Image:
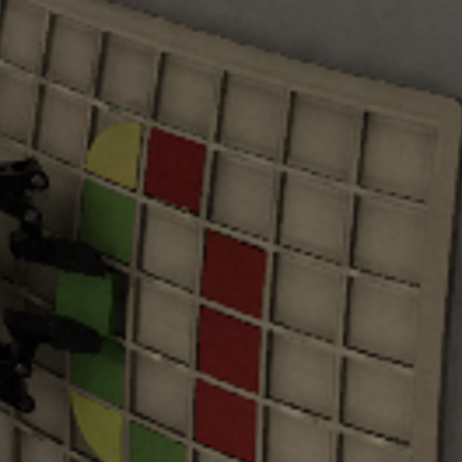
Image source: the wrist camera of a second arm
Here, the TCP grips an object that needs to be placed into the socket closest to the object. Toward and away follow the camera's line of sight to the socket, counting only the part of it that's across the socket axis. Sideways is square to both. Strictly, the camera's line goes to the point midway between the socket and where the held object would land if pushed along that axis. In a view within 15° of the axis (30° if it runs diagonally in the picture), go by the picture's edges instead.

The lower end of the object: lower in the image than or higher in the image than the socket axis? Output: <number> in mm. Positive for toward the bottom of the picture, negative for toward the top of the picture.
-1.0
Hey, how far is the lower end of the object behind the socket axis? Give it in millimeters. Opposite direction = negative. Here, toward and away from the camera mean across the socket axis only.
-1.5
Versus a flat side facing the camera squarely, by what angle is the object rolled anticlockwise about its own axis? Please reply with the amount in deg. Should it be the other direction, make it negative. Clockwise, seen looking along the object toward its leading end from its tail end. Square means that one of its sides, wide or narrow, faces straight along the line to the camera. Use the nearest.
-26
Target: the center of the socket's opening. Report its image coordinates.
(100, 294)
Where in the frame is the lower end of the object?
(89, 293)
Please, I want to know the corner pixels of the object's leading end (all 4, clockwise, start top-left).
(66, 249), (118, 273), (114, 337), (62, 312)
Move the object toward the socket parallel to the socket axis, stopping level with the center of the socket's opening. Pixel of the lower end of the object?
(102, 292)
